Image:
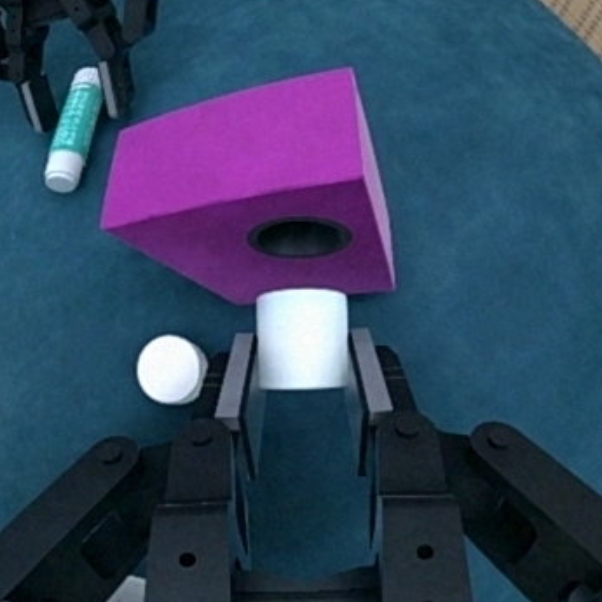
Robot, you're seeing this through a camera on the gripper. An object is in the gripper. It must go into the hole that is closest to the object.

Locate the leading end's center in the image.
[301, 298]
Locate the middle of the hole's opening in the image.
[299, 239]
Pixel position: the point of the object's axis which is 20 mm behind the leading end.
[303, 369]
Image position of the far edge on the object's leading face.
[301, 306]
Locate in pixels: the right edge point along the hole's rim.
[342, 239]
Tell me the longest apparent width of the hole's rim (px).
86 px
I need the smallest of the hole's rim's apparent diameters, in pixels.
34 px
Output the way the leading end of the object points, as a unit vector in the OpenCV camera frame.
[-0.03, -0.99, 0.17]
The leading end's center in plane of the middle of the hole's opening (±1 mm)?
no
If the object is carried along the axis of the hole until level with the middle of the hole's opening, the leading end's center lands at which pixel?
[300, 237]
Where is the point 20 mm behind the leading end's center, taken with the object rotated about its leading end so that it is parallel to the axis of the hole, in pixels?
[302, 369]
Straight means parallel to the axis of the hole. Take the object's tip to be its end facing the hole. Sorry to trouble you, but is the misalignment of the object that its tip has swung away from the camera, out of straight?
No
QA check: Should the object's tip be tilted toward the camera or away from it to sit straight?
The tip should be tilted 4° away from the camera.
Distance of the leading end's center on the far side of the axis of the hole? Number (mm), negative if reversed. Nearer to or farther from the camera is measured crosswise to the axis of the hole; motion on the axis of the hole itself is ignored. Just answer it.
-2
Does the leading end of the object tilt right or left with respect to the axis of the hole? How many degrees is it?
0°
